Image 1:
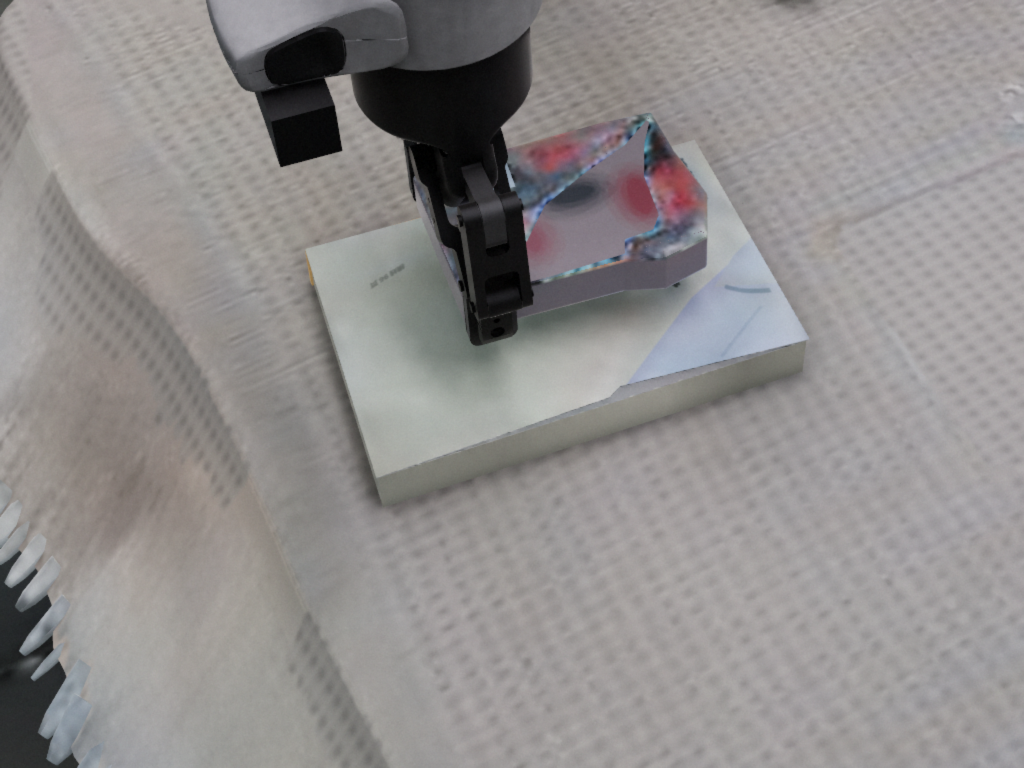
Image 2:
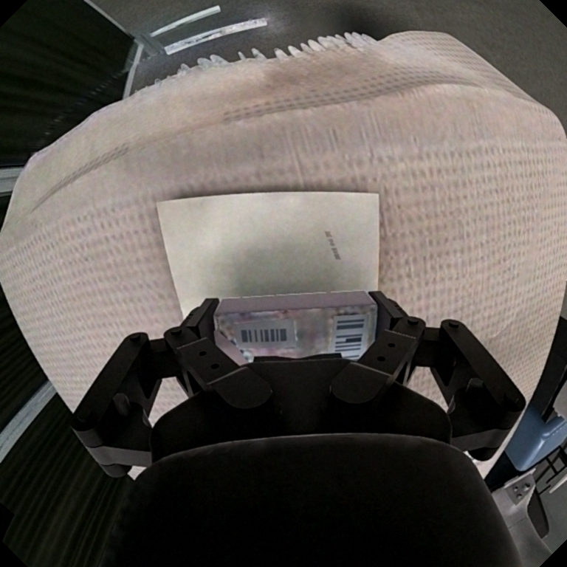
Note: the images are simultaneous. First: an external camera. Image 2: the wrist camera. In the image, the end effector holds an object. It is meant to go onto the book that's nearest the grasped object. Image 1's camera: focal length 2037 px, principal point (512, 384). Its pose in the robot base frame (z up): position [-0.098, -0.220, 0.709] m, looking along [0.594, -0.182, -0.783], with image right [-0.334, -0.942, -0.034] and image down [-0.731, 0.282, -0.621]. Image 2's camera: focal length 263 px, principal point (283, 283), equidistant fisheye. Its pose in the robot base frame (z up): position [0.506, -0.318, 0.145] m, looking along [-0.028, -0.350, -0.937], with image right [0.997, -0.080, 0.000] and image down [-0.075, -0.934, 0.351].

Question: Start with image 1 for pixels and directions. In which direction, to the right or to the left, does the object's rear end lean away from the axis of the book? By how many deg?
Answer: left, 2°
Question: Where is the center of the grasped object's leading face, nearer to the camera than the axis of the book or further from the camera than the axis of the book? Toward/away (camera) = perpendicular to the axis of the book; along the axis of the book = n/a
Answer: further
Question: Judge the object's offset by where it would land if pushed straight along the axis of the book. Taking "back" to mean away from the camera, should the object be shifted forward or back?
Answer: forward
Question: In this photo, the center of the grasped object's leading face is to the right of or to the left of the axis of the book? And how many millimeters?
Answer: right, 12.3 mm
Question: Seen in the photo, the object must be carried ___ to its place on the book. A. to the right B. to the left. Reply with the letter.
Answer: B
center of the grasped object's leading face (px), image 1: (570, 239)
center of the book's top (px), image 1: (545, 297)
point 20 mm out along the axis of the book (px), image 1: (544, 268)
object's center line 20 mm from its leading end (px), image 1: (568, 209)
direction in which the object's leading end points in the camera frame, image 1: [0.06, 0.63, 0.78]
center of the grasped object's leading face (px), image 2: (292, 378)
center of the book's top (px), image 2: (279, 339)
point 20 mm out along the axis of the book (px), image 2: (278, 355)
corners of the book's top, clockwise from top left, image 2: (156, 203), (379, 182), (362, 422), (216, 430)
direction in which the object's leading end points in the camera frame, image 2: [-0.02, -0.33, 0.94]
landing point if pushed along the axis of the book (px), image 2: (291, 356)
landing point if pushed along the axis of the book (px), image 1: (570, 276)
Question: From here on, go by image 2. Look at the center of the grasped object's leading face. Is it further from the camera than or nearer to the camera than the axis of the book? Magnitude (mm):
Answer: further, 15.3 mm
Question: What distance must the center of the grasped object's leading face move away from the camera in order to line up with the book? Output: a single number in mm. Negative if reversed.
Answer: -15.3
